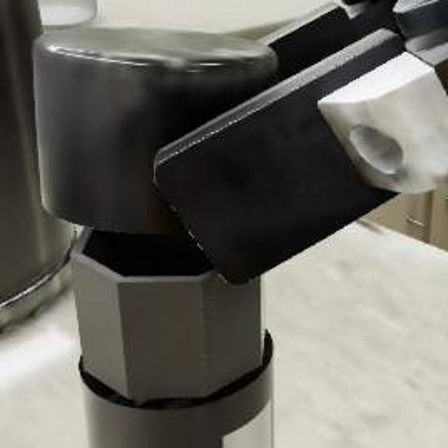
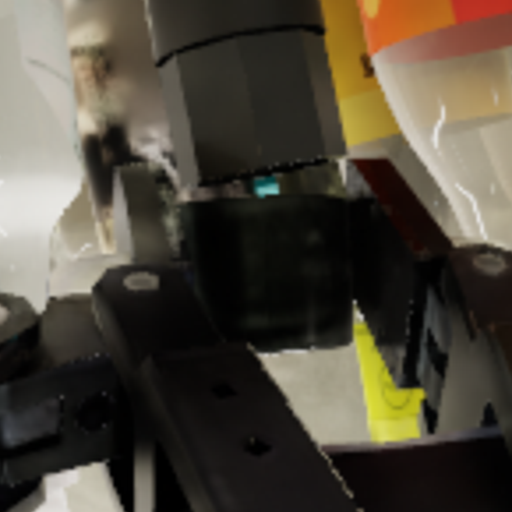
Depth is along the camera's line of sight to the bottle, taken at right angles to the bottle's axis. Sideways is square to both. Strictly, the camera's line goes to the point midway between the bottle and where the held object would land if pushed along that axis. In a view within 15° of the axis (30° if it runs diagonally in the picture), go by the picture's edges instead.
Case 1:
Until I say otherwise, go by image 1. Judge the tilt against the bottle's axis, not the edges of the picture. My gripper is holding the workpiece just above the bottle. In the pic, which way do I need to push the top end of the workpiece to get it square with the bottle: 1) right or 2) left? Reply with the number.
2

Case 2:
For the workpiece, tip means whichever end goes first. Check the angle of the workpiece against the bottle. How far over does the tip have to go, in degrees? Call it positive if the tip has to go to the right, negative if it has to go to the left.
+2°

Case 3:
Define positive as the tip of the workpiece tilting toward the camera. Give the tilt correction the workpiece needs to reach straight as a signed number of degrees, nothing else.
-8

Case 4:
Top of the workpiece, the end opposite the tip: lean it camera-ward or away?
Camera-ward

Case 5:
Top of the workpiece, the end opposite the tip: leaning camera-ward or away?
Away

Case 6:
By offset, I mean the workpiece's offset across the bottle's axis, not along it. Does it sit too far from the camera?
Yes.

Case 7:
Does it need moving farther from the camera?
No.
